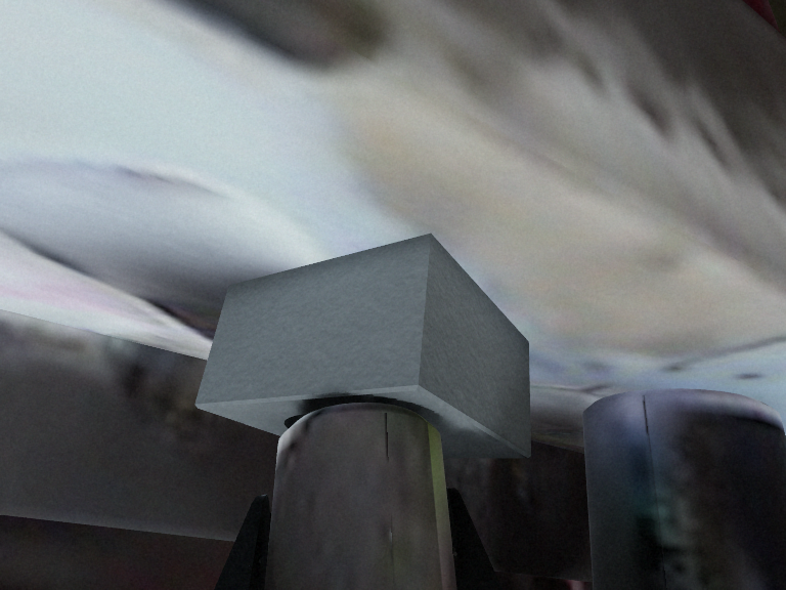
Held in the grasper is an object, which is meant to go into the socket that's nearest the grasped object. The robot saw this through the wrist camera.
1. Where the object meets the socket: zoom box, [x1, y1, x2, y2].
[100, 160, 530, 590]
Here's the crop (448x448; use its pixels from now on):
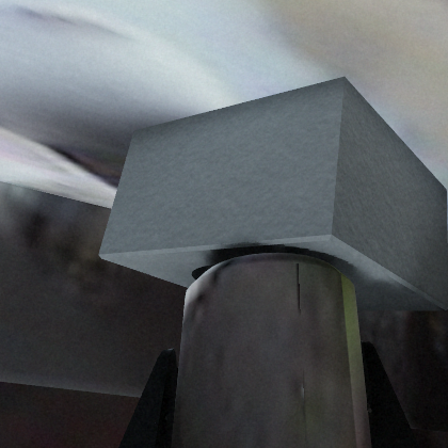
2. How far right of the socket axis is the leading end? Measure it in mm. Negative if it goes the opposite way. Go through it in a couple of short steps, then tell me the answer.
Leading end at (270, 281), socket at (273, 285)
Gap along the axis ≈ 2.9 mm
Pushed straight in, it lands at (272, 263)
Its miss has a component of 2.9 px left
Scale that way ≈ 5.76 px/mm
Offset = 2.9 / 5.76 = 0.5 mm
Final answer: -0.5
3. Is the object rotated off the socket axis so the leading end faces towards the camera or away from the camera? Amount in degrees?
away, 10°
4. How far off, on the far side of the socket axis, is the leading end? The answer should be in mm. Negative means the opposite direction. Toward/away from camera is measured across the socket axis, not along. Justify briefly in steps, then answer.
Leading end at (270, 281), socket at (273, 285)
Gap along the axis ≈ 2.9 mm
Pushed straight in, it lands at (272, 263)
Its miss has a component of 21.4 px towards the camera
Scale that way ≈ 1.29 px/mm
Offset = 21.4 / 1.29 = 16.6 mm
Final answer: -16.6
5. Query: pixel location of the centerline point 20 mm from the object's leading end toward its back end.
(270, 424)
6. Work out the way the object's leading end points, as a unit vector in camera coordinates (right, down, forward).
[-0.04, -0.80, 0.60]
